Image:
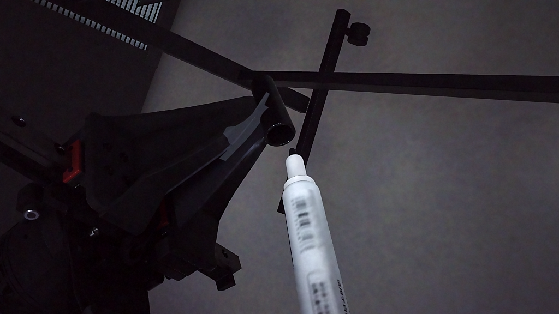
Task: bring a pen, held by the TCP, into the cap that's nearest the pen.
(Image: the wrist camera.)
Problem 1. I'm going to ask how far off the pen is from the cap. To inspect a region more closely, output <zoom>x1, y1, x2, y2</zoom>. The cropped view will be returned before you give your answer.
<zoom>240, 100, 340, 200</zoom>
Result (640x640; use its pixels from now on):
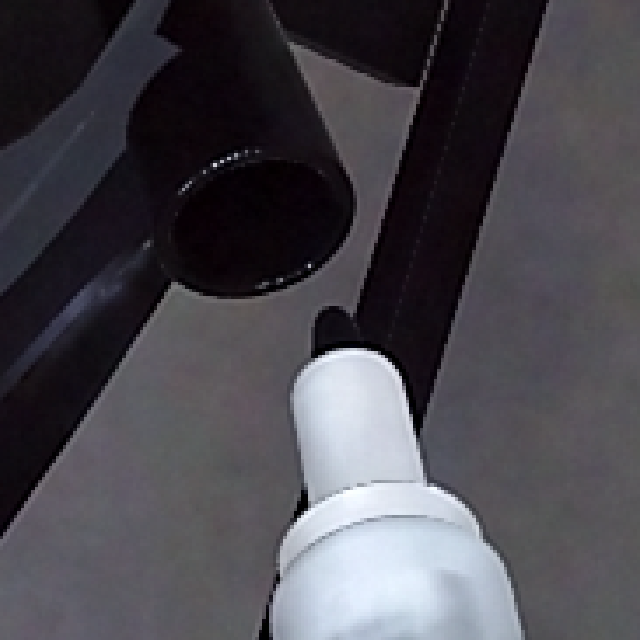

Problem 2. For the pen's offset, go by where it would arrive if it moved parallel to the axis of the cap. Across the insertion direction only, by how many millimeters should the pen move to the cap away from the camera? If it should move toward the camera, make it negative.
-3 mm

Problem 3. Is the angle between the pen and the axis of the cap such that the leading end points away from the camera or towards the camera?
away

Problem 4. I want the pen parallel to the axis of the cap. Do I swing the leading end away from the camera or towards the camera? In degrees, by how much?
towards, 6 deg

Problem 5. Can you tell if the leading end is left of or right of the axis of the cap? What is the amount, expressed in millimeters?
right, 3 mm

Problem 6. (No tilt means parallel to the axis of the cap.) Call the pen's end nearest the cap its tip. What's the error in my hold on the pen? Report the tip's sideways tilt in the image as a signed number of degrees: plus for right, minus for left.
6°
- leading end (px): (330, 311)
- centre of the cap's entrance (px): (256, 226)
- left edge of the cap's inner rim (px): (175, 256)
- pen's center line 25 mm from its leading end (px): (384, 578)
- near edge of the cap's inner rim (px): (234, 170)
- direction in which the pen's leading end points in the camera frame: [-0.12, -0.68, 0.73]
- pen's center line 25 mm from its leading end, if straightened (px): (437, 590)
